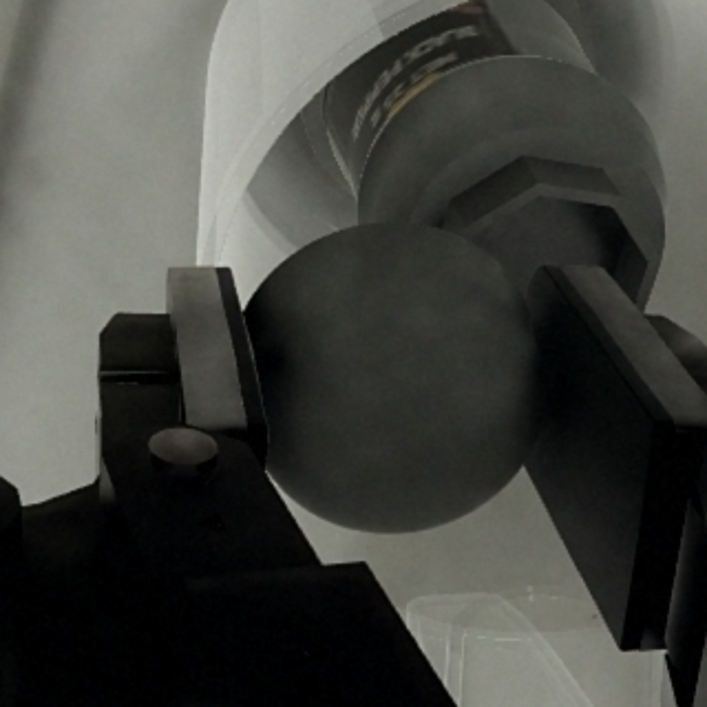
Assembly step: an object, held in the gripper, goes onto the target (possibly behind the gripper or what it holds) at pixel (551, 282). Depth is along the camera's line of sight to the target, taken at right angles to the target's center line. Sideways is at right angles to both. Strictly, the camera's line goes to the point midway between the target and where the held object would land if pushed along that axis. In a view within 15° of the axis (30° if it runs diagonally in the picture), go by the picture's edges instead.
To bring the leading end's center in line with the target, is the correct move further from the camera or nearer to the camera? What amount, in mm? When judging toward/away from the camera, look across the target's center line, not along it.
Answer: 11.5 mm further
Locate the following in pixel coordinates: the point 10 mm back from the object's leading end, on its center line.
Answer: (399, 411)
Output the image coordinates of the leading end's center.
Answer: (381, 362)
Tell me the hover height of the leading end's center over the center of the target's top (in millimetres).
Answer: 22.5
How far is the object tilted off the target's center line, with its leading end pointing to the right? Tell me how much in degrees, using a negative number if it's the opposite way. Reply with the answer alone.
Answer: -2
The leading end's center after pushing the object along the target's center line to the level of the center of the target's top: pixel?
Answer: (353, 265)
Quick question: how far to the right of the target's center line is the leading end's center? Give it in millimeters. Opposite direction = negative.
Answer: -19.9
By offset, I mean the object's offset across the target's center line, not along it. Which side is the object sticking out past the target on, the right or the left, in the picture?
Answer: left
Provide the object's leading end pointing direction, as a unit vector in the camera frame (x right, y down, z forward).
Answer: [-0.03, -0.39, 0.92]
